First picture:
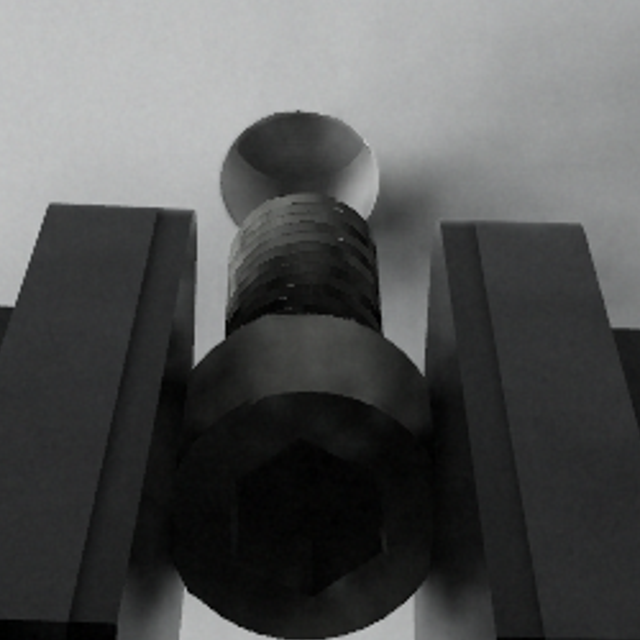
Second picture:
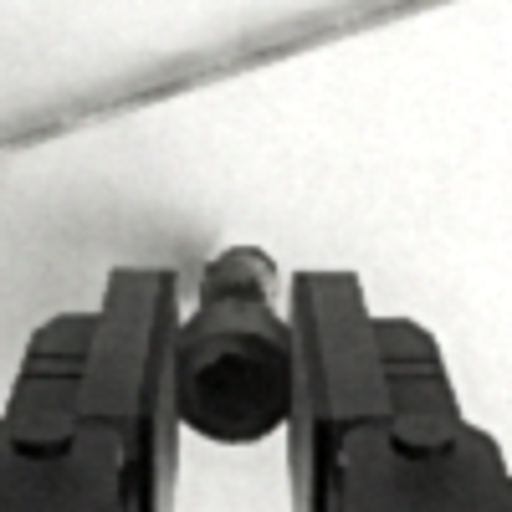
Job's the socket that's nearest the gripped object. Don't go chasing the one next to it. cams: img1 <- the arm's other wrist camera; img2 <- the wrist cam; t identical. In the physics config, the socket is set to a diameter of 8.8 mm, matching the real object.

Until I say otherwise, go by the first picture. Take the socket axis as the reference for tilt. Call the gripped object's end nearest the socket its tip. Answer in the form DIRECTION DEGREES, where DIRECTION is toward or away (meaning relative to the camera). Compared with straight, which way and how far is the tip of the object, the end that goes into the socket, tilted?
away 3
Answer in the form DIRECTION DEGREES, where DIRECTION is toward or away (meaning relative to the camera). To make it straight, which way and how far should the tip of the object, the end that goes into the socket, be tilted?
toward 3
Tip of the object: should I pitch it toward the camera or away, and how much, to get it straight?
Toward, 3°
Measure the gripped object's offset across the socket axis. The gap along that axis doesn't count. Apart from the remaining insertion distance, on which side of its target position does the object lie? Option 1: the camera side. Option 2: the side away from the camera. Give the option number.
2
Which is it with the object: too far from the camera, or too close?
Too far from the camera, 1.6 mm.
